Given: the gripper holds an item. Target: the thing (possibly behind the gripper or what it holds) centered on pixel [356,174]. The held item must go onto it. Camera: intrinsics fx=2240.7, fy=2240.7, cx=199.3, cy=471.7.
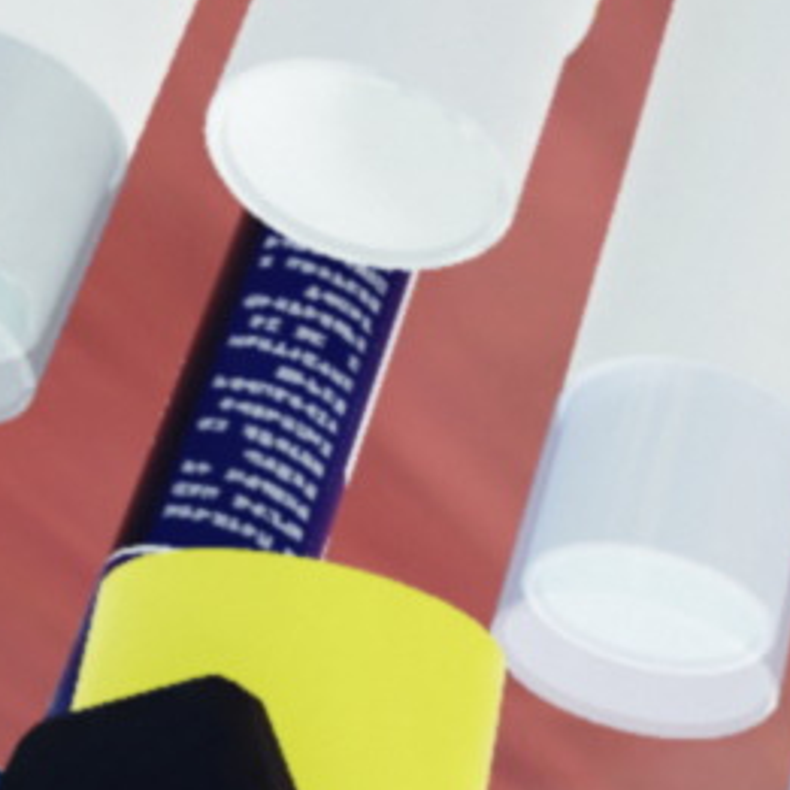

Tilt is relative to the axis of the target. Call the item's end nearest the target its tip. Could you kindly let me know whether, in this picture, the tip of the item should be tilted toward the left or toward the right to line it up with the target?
The tip should be tilted toward the right.
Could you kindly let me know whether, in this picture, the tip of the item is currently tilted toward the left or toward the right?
The tip is tilted toward the left.
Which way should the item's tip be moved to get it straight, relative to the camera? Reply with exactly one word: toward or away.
away
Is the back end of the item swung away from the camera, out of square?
Yes
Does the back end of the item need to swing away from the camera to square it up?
No
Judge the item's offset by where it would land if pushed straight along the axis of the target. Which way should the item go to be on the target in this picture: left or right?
left
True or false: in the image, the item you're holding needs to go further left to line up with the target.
True
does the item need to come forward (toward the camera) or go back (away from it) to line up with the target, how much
back, 2.7 mm
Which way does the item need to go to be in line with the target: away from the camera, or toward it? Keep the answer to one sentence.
It needs to go away from the camera.
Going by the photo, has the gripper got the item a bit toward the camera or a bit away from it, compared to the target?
A bit toward the camera, 2.7 mm.
